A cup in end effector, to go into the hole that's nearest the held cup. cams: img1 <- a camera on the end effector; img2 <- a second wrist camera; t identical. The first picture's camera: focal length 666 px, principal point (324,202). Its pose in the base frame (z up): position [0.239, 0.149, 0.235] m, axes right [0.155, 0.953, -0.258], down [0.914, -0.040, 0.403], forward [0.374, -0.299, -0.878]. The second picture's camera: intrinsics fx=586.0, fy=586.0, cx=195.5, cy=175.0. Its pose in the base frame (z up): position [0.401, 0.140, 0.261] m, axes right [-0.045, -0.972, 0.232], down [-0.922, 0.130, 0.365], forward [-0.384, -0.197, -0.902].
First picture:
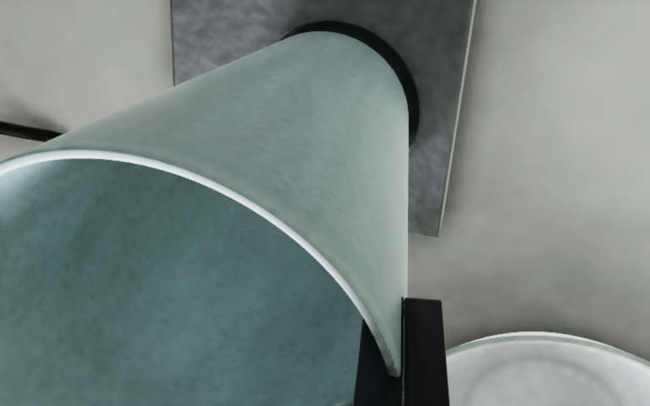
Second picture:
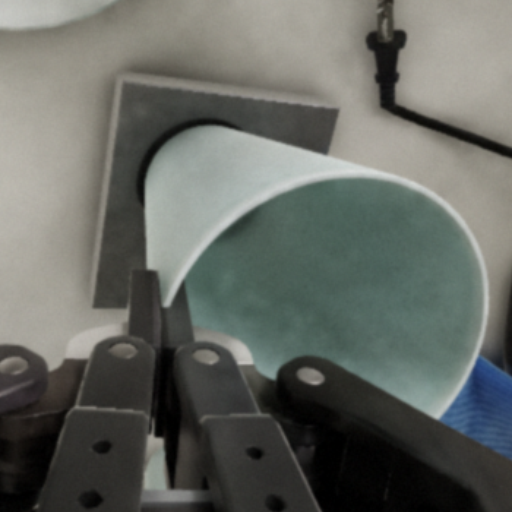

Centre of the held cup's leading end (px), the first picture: (326,112)
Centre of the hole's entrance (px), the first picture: (332,110)
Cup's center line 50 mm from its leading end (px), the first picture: (283,178)
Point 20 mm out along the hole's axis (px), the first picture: (316,127)
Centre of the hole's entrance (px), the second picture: (201,181)
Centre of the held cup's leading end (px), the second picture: (205,185)
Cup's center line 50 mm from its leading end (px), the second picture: (237,225)
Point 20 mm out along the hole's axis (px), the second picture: (212,199)
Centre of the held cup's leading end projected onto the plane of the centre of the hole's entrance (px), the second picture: (203,182)
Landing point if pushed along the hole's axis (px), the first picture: (329,109)
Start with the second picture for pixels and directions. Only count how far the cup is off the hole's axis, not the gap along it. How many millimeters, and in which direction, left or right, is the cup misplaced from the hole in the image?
1 mm, right
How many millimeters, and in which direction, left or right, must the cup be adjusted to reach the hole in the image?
1 mm, left
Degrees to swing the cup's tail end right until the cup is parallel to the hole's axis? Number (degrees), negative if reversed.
1
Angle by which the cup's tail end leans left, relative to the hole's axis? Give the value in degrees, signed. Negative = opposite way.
1
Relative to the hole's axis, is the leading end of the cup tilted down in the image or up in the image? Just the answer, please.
Down
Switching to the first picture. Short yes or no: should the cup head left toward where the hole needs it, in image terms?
No
